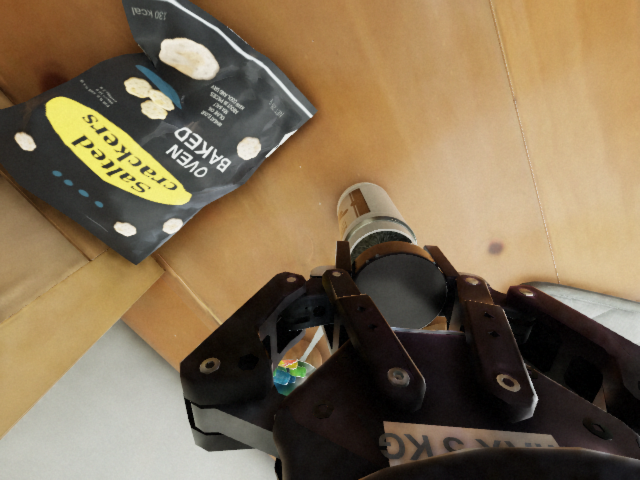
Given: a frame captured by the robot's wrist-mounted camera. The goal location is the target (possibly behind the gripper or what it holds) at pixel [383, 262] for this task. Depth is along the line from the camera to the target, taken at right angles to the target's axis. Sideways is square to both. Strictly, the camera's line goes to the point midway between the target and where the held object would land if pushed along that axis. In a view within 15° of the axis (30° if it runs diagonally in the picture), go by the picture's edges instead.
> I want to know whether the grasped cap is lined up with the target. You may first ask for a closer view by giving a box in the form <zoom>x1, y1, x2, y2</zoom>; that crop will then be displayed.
<zoom>280, 170, 450, 340</zoom>
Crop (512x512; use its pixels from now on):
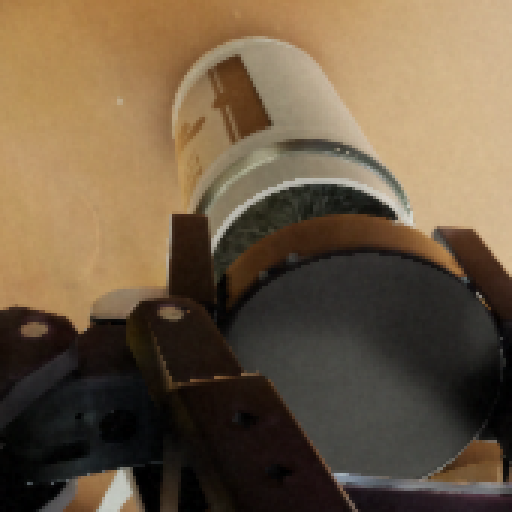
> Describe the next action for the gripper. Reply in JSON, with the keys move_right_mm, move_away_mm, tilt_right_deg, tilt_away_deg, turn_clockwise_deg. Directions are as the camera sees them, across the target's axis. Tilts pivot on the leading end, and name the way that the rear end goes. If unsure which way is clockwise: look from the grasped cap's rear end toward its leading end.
{"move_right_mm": -0.3, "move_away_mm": -0.7, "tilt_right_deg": 0, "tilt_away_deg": 3, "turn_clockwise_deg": 0}
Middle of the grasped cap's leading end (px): (337, 339)
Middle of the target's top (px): (312, 277)
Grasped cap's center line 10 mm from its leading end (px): (349, 373)
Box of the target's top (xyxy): [202, 177, 423, 367]
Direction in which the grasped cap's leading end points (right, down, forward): [0.04, -0.39, 0.92]
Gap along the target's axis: 18.9 mm
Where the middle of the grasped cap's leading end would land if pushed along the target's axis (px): (315, 280)
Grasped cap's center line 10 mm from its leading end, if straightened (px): (350, 376)
